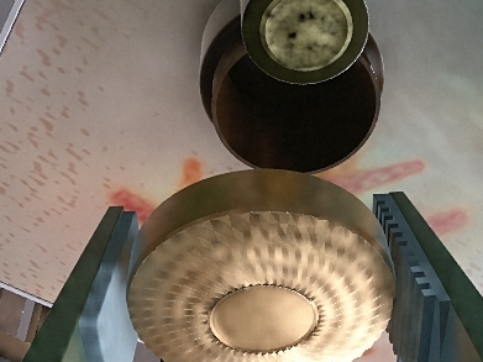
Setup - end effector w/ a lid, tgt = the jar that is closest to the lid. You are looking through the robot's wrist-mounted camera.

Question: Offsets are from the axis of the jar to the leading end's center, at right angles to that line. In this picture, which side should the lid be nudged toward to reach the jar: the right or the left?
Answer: It should be nudged toward the right.
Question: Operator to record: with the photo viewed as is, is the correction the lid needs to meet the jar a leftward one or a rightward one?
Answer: Rightward
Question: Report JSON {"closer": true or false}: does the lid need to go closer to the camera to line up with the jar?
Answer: {"closer": true}
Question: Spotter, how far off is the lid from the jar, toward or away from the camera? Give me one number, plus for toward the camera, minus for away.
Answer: -5.5 mm
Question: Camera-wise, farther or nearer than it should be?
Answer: Farther
